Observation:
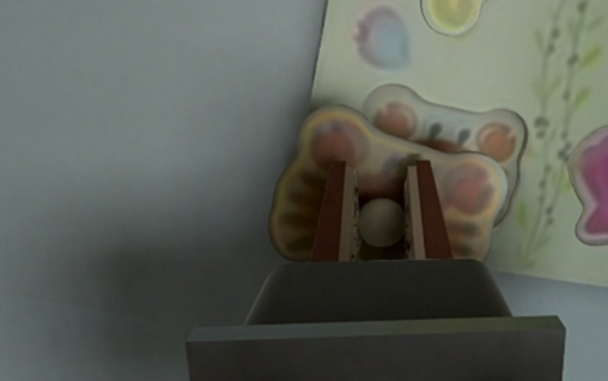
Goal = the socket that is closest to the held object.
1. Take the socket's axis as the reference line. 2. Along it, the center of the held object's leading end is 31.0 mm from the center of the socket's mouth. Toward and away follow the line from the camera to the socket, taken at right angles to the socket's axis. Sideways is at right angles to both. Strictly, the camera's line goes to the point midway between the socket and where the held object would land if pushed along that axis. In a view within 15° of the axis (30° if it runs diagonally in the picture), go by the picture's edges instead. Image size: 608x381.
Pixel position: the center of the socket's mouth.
(438, 163)

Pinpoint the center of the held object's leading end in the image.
(389, 206)

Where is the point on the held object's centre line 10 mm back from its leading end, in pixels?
(389, 217)

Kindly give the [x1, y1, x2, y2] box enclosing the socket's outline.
[344, 84, 526, 235]

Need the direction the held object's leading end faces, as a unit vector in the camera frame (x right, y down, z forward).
[-0.06, -0.24, 0.97]

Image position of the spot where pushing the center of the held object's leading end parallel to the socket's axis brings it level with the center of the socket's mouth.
(378, 176)

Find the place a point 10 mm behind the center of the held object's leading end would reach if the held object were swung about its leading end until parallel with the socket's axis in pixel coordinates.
(393, 218)

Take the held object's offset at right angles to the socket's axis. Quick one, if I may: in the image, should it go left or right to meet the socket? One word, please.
right

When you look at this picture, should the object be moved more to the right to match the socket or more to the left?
right

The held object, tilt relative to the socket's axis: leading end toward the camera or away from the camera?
Away

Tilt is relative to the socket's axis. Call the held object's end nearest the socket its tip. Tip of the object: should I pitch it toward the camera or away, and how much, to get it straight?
Toward, 4°

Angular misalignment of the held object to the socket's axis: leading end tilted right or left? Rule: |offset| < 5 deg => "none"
none

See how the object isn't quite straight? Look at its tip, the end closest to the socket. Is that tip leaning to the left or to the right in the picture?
Right

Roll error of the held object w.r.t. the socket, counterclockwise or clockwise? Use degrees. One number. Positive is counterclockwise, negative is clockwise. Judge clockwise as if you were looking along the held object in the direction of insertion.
-6

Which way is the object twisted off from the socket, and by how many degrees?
Clockwise, 6°
